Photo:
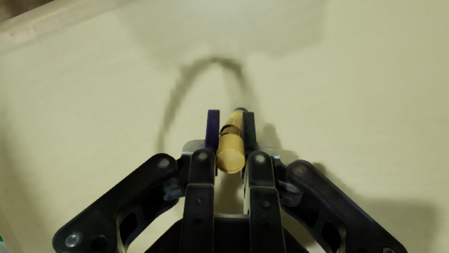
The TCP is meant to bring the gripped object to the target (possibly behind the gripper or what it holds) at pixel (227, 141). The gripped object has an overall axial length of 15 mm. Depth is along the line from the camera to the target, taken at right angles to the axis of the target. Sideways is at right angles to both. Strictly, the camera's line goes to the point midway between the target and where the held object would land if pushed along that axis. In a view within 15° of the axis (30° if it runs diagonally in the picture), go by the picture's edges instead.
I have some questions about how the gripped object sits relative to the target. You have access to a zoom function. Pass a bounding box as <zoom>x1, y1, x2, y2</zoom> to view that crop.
<zoom>190, 80, 290, 180</zoom>
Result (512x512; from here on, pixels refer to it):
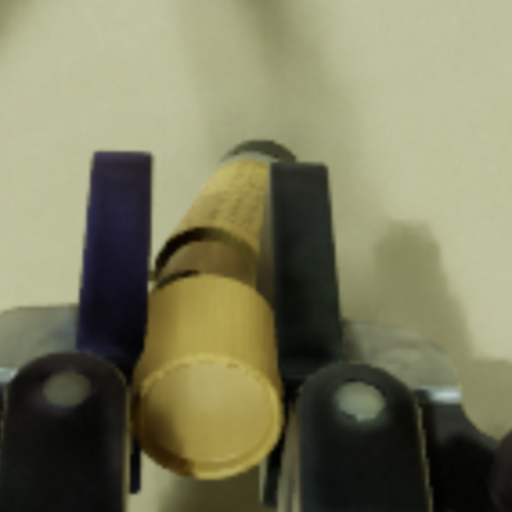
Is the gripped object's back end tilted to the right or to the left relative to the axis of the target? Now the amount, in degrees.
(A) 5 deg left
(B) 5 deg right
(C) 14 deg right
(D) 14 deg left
C
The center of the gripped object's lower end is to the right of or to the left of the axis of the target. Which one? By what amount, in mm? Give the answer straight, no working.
2.5 mm right
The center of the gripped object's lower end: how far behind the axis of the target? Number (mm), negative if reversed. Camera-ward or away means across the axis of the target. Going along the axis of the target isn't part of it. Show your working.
Leading end at (206, 334), target at (190, 317)
Gap along the axis ≈ 16.3 mm
Pushed straight on, it lands at (229, 287)
Its miss has a component of 44.4 px toward the viewer
Scale that way ≈ 7.88 px/mm
Offset = 44.4 / 7.88 = 5.6 mm
Final answer: -5.6
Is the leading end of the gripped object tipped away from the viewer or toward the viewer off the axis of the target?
Toward
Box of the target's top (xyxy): [143, 271, 238, 362]
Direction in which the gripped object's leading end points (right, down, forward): [0.02, -0.50, 0.87]
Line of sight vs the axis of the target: 22 deg
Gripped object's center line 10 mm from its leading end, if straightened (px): (190, 367)
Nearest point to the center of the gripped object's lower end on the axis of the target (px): (164, 366)
